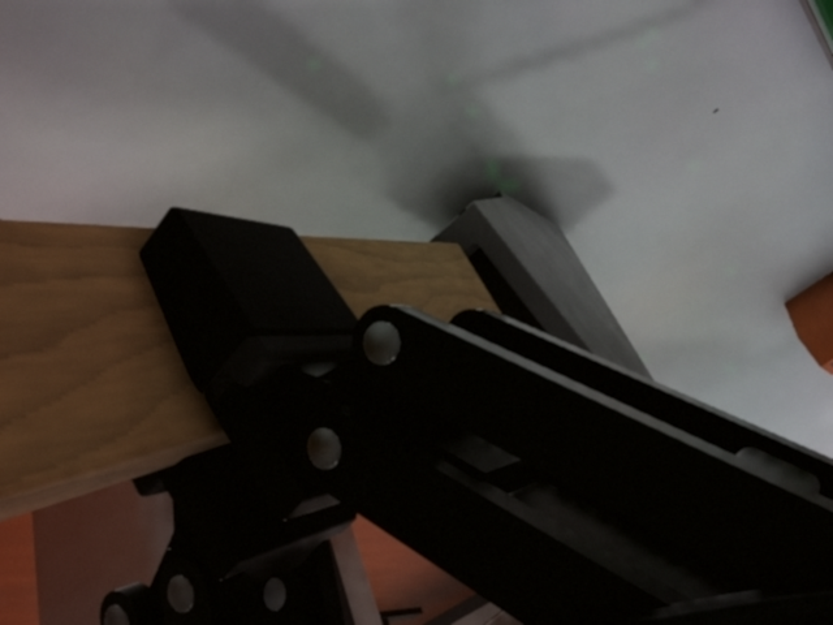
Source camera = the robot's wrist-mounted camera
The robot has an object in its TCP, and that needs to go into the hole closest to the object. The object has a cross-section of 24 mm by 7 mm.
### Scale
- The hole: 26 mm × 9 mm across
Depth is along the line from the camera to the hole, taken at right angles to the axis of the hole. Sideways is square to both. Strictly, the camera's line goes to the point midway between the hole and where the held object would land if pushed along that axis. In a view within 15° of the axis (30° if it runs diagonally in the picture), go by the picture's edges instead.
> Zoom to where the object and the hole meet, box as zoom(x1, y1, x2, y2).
zoom(320, 170, 620, 470)
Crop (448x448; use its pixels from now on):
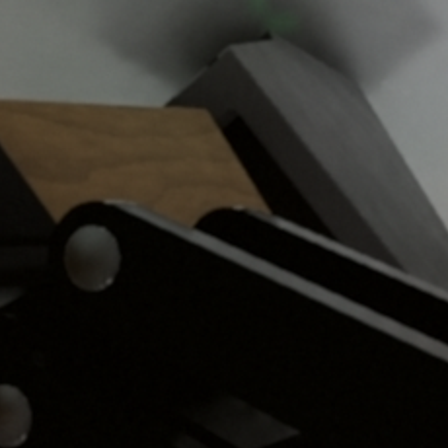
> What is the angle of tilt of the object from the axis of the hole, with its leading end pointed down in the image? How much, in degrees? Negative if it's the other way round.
7.2
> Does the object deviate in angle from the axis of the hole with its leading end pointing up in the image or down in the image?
down
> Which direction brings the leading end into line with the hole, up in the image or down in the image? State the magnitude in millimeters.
down, 2.1 mm
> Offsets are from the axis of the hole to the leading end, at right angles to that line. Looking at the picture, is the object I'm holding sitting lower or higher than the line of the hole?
higher
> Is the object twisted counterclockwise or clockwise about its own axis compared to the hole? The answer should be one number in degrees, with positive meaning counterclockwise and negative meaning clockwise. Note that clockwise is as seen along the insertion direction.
-3.9
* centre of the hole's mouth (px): (265, 195)
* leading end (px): (232, 195)
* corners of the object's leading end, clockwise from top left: (167, 135), (206, 106), (300, 258), (258, 285)
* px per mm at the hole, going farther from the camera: 6.5
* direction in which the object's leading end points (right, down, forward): [0.46, -0.06, 0.89]
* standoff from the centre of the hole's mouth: 12.1 mm
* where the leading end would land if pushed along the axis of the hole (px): (261, 181)
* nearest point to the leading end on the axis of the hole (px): (236, 210)
